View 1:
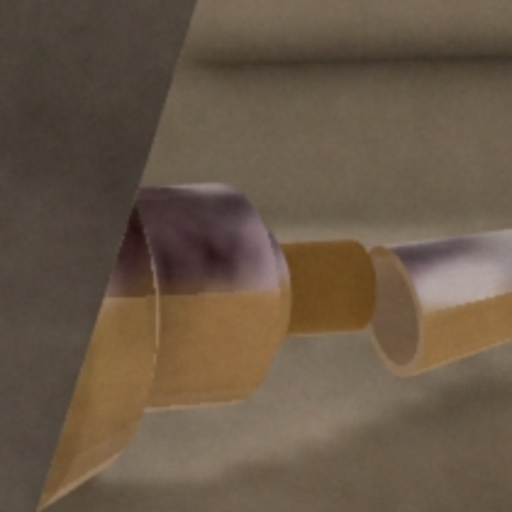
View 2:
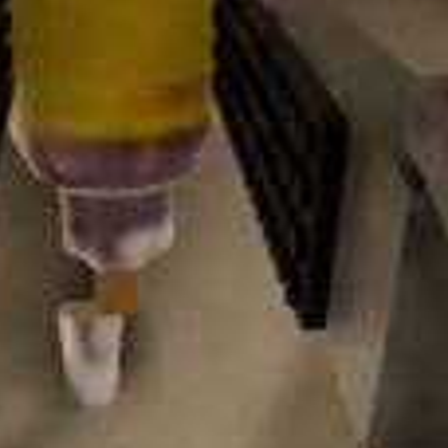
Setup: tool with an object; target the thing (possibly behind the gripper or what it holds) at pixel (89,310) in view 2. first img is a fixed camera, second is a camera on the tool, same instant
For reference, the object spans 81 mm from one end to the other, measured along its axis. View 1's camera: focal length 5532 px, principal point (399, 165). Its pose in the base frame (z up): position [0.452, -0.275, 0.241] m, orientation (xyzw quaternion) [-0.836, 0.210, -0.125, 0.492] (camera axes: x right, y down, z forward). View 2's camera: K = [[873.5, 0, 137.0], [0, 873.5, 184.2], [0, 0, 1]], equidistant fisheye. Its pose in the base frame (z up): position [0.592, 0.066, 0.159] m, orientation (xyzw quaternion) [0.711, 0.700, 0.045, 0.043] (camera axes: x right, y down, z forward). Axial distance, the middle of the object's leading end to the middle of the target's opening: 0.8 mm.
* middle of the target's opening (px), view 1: (392, 311)
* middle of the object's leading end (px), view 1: (353, 285)
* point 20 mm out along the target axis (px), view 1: (165, 365)
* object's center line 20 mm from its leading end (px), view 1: (132, 300)
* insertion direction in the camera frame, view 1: [0.88, -0.20, 0.43]
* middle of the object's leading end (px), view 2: (120, 305)
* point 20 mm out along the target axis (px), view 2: (86, 192)
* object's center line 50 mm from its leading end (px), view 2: (109, 3)
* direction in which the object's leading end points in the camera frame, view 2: [0.02, 0.94, 0.33]
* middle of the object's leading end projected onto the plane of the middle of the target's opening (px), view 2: (120, 309)
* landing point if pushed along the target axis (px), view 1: (362, 283)

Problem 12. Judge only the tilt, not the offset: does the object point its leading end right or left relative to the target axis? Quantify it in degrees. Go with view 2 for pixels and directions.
right, 1 degree

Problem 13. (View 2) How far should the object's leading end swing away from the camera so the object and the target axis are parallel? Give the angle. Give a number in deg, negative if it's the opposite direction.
-10

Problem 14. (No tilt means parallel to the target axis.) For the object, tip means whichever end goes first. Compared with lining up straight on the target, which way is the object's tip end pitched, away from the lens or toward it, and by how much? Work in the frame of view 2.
Away from the lens, 10°
